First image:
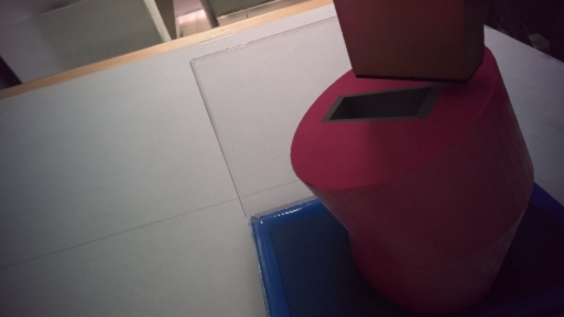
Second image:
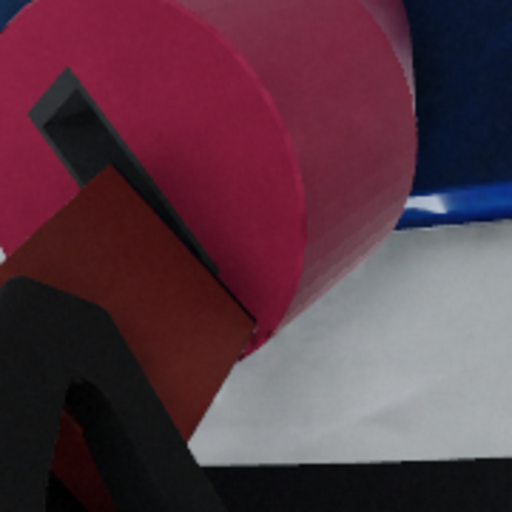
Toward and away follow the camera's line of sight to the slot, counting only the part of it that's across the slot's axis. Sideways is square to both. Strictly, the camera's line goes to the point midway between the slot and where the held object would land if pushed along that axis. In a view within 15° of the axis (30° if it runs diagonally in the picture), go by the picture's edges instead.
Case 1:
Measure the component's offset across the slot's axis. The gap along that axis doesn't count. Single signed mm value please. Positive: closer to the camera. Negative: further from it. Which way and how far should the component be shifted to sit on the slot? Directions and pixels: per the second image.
-7.4
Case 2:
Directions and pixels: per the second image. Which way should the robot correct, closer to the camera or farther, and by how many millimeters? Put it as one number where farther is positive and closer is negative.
+7.4 mm
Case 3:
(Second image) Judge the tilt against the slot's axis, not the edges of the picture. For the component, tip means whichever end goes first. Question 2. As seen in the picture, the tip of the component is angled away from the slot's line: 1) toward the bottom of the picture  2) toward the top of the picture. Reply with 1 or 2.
2
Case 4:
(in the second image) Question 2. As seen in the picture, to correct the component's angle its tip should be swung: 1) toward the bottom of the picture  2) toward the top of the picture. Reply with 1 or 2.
1
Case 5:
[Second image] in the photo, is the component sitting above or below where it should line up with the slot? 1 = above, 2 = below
2
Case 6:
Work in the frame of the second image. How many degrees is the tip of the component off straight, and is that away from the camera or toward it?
11°, away from the camera
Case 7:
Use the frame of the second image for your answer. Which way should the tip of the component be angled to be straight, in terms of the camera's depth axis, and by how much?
Toward the camera, 11°
